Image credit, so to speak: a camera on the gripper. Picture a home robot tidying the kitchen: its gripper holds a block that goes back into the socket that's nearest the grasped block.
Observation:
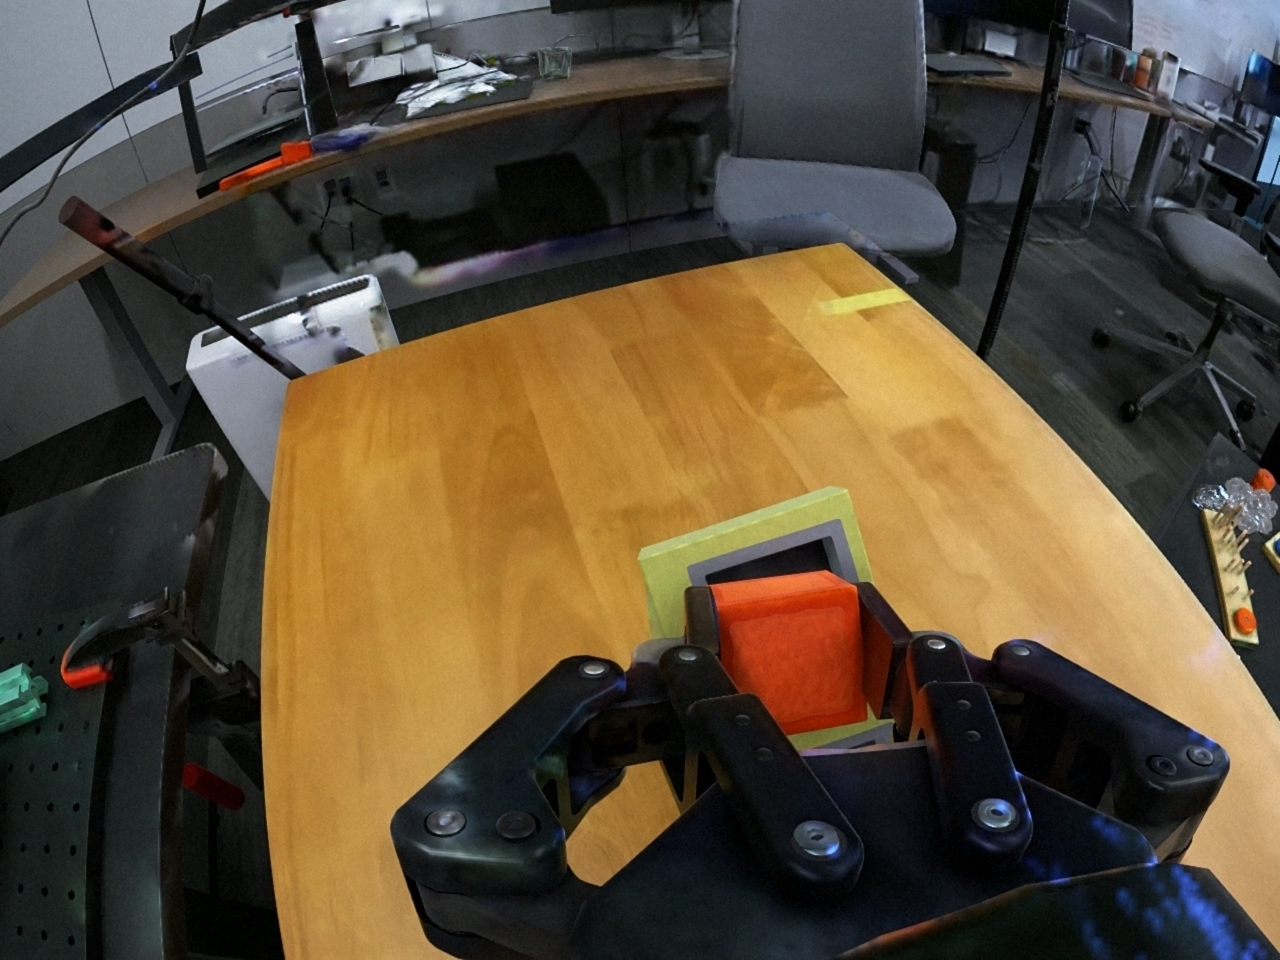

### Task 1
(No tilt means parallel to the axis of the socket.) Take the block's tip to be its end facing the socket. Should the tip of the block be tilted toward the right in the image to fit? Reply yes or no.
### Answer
yes
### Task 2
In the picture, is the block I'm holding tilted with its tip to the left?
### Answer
Yes
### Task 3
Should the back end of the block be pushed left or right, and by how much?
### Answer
Left, 1.8°
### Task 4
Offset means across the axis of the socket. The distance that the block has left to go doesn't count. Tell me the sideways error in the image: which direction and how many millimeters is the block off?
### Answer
Left, 6.1 mm
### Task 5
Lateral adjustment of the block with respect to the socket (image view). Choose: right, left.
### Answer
Right
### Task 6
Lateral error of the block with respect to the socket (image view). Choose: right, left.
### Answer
Left
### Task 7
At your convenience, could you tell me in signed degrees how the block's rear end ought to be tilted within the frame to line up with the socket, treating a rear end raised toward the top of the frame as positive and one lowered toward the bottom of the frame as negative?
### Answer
-2.3°
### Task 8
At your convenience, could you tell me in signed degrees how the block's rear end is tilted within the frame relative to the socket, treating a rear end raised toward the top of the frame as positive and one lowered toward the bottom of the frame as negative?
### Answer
+2.3°
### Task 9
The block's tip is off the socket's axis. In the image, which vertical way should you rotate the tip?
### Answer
Up
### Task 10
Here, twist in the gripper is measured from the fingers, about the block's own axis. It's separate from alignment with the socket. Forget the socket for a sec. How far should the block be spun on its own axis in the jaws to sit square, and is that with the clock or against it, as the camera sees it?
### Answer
8.0 degrees with the clock
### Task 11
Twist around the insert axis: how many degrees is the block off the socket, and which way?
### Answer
10.8°, clockwise
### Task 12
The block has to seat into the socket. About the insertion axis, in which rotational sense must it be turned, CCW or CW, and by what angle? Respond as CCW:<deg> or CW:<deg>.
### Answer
CCW:10.8
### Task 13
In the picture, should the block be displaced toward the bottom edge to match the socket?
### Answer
No
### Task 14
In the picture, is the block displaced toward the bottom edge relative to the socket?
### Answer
Yes
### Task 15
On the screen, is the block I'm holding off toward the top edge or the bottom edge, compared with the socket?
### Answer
bottom
